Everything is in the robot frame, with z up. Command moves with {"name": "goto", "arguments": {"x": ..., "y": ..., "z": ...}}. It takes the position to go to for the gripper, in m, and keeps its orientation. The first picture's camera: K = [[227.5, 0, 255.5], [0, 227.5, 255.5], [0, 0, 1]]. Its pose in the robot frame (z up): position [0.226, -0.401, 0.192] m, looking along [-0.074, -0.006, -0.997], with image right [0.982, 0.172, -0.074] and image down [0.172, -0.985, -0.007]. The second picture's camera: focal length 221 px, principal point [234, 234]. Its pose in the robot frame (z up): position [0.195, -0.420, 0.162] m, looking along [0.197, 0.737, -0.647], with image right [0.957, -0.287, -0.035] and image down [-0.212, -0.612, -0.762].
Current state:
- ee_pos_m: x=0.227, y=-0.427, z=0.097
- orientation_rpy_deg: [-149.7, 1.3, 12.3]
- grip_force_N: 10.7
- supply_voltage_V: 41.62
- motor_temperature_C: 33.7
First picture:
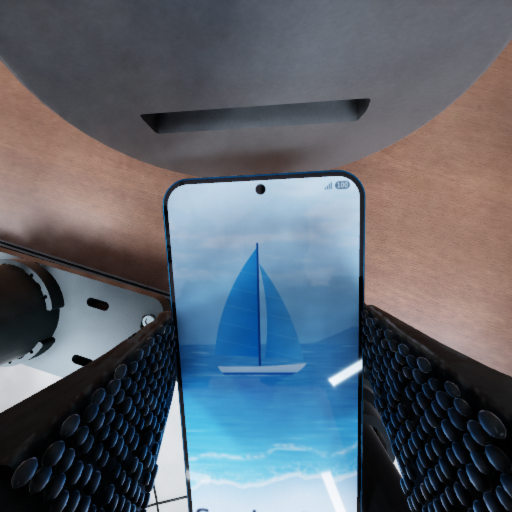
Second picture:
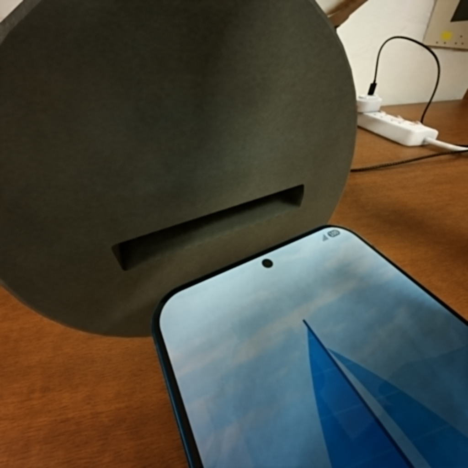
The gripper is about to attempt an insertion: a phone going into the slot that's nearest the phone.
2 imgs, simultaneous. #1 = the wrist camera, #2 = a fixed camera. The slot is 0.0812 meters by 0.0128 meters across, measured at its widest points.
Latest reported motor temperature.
33.7 C

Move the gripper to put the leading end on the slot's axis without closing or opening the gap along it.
{"name": "goto", "arguments": {"x": 0.224, "y": -0.428, "z": 0.100}}
